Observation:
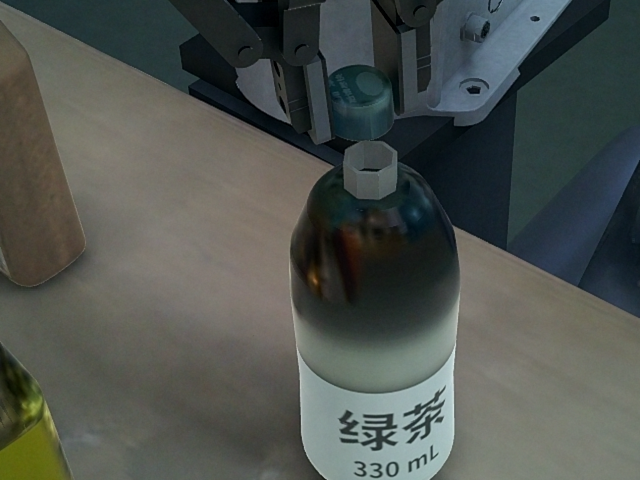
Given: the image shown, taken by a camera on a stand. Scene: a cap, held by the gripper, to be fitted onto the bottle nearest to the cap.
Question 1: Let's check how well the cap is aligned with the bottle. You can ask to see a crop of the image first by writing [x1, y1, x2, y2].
[290, 50, 450, 210]
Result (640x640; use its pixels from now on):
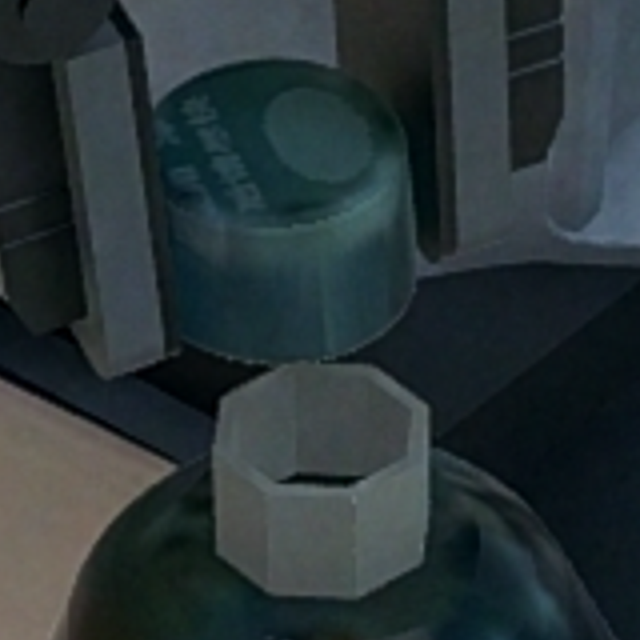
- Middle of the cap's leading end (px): (283, 279)
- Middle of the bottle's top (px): (320, 429)
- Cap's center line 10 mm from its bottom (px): (275, 189)
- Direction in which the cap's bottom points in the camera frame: [0.09, 0.70, 0.70]
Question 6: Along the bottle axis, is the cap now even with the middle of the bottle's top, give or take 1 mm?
No
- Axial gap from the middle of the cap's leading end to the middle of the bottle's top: 18 mm
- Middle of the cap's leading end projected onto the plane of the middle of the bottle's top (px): (288, 438)
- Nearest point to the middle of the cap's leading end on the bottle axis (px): (316, 270)
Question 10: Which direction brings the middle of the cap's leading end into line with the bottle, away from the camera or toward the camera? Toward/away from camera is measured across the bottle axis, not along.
Away
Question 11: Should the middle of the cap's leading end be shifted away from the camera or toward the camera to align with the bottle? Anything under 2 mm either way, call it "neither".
neither
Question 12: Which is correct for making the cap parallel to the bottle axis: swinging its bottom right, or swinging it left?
Left
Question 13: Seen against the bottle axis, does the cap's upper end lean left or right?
Left
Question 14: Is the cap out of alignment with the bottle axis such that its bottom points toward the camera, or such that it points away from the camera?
Away
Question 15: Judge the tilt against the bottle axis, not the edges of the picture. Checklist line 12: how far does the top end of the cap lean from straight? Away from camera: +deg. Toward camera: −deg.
-2°
